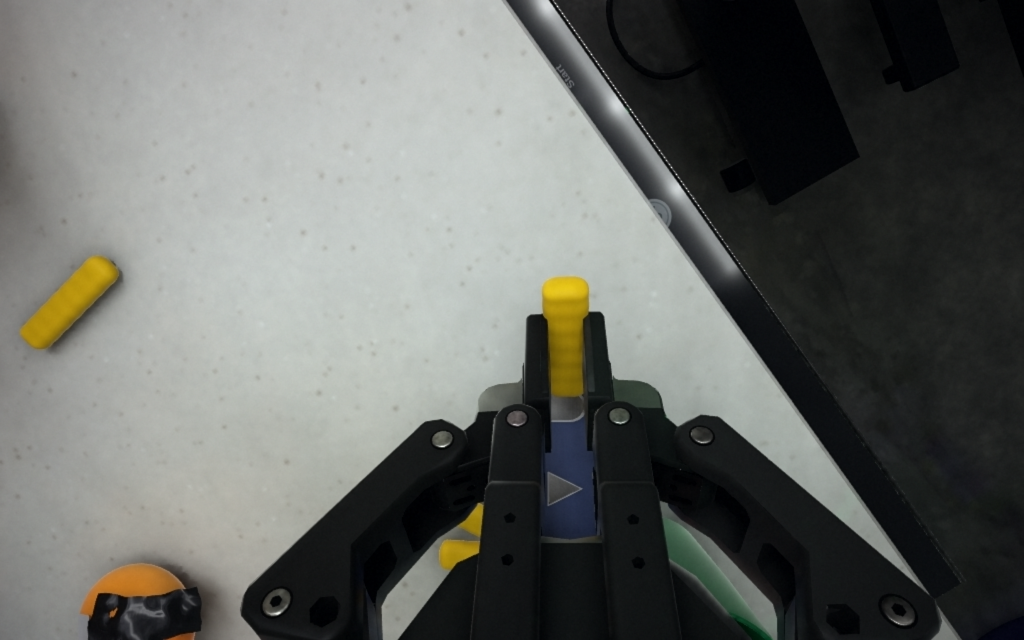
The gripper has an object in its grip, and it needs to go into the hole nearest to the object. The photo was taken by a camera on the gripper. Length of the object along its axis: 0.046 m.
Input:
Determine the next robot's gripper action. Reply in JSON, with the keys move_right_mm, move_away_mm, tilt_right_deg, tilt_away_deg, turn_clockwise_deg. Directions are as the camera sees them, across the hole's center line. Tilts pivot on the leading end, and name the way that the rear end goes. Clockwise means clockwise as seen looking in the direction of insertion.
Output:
{"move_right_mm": -3.0, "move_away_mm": 2.2, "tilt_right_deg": 1, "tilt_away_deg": 0, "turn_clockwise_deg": 0}
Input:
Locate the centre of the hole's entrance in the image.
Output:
[558, 405]
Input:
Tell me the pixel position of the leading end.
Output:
[566, 390]
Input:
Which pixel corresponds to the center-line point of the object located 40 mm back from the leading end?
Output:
[565, 296]
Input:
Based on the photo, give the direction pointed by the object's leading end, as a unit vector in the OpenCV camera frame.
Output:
[0.07, 0.76, 0.65]
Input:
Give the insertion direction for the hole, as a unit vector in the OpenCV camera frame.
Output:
[0.05, 0.76, 0.65]
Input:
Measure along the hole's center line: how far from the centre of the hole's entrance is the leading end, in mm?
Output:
10.1 mm
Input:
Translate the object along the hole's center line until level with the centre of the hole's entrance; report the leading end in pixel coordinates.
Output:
[566, 410]
